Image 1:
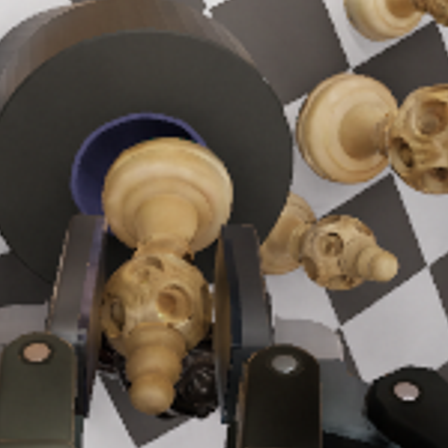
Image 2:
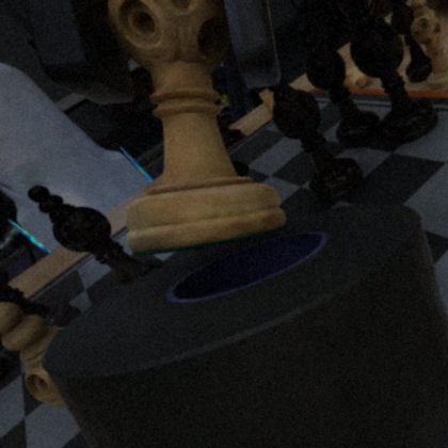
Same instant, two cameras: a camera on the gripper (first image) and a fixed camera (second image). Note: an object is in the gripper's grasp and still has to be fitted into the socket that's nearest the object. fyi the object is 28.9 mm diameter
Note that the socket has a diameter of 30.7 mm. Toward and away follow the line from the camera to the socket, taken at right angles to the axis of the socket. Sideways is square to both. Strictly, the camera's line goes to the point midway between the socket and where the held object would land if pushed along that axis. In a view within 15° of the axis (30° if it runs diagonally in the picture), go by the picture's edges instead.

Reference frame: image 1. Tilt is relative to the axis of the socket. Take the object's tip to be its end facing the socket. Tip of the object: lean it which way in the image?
Left
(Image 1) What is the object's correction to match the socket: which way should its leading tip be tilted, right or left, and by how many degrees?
Left, 11 degrees
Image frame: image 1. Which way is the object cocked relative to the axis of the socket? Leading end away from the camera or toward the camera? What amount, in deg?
toward, 4°
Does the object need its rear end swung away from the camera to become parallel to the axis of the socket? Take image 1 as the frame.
no
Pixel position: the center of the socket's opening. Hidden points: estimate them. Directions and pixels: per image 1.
(142, 177)
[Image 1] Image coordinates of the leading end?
(167, 188)
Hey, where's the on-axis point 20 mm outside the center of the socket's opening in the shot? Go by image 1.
(152, 218)
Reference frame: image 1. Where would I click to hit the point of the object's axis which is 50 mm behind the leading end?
(159, 336)
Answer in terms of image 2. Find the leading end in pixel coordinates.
(213, 239)
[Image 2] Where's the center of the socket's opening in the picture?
(251, 262)
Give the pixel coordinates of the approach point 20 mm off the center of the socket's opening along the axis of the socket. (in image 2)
(213, 170)
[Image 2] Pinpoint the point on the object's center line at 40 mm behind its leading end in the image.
(171, 33)
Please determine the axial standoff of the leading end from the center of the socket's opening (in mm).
7.0 mm
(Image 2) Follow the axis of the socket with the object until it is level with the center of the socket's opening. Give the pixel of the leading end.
(226, 270)
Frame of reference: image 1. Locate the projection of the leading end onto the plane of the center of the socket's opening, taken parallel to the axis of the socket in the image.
(163, 175)
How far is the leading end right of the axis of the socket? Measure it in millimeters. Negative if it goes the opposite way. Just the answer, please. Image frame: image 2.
-5.0
